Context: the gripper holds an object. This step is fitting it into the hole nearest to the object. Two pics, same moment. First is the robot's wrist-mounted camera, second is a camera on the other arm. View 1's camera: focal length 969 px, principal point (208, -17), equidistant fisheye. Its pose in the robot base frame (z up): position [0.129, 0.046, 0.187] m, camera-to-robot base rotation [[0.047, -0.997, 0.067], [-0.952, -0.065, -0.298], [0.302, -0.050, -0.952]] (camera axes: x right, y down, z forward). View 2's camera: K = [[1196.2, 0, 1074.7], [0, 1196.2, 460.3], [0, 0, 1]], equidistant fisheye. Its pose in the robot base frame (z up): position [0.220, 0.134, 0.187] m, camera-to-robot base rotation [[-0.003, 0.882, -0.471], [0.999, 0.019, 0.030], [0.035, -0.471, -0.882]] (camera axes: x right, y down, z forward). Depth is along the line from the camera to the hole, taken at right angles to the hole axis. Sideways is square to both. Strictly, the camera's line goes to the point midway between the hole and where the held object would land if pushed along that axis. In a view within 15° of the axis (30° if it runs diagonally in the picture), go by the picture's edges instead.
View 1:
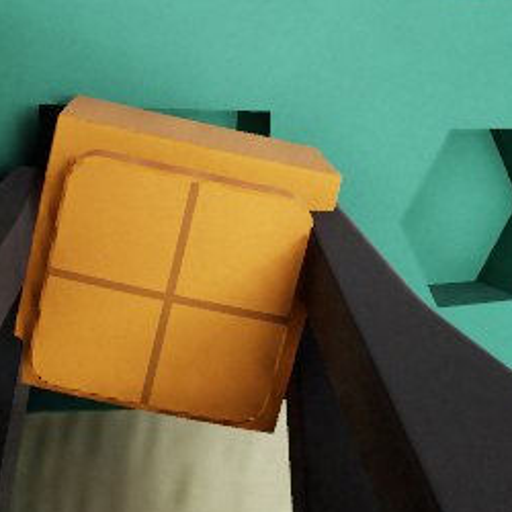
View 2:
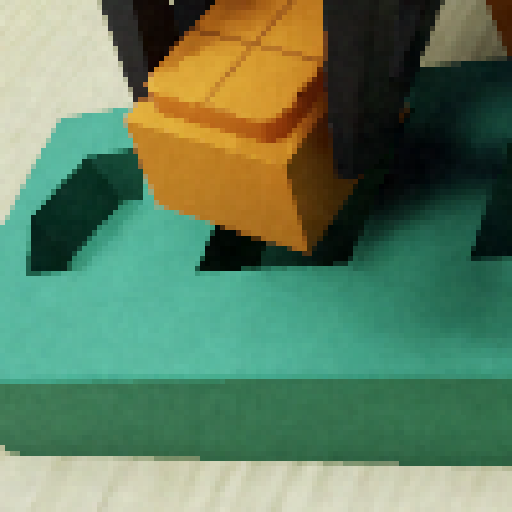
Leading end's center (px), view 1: (170, 239)
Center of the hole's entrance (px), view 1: (153, 227)
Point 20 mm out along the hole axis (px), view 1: (195, 259)
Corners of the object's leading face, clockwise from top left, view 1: (76, 94), (317, 147), (260, 373), (28, 324)
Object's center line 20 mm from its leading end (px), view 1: (169, 286)
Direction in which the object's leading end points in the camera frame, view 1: [-0.03, 0.00, 1.00]
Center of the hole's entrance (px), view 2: (302, 187)
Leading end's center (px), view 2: (281, 157)
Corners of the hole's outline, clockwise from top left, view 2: (264, 122), (414, 106), (349, 264), (193, 273)
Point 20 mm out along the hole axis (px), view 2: (249, 105)
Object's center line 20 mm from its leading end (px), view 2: (258, 64)
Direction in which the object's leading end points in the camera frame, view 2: [-0.30, 0.50, 0.81]
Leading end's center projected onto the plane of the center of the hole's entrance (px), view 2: (301, 187)
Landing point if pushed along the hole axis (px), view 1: (155, 228)

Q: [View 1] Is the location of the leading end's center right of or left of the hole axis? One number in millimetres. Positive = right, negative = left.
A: 0.3

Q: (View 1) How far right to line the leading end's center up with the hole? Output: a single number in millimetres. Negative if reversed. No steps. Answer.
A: -0.3

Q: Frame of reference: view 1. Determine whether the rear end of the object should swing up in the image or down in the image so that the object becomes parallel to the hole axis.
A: Up

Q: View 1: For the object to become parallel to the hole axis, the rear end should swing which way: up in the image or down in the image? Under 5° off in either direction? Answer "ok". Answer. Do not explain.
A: ok

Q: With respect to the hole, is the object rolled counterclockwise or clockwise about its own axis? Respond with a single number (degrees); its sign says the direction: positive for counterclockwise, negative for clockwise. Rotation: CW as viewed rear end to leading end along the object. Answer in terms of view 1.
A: -10

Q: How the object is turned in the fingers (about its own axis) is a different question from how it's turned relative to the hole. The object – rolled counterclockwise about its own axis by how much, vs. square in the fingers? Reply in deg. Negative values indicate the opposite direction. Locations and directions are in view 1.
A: -10

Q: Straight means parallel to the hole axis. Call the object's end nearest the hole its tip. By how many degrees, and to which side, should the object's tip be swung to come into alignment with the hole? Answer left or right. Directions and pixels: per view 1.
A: 16 degrees, left

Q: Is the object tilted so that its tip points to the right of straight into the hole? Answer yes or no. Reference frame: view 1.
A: yes
